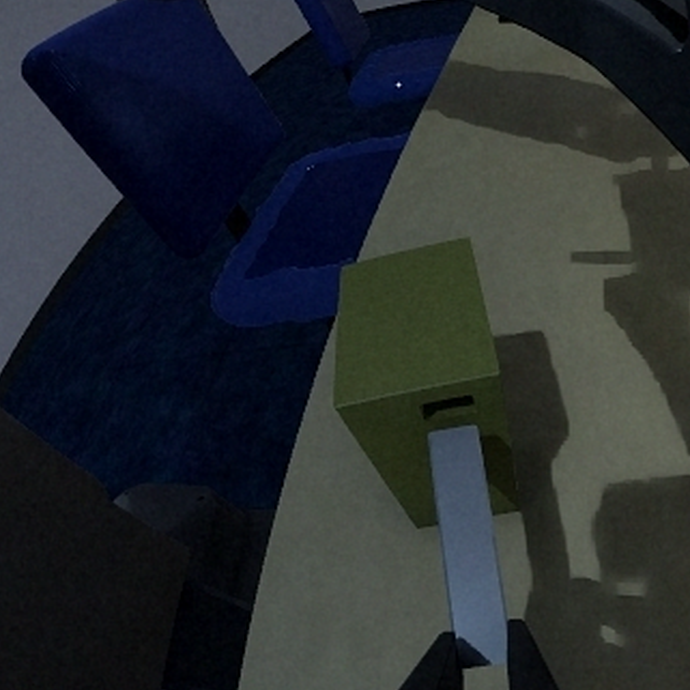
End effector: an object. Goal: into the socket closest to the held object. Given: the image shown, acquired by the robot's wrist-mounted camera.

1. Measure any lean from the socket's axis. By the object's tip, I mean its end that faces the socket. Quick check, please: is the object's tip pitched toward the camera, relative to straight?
Yes

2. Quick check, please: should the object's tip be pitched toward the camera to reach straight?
No

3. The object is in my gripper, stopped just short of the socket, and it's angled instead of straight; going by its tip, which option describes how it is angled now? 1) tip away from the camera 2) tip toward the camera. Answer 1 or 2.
2

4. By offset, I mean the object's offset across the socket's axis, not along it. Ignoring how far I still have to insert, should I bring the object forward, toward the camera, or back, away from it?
I should bring it forward.

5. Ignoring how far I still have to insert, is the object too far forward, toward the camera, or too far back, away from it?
It's too far back.
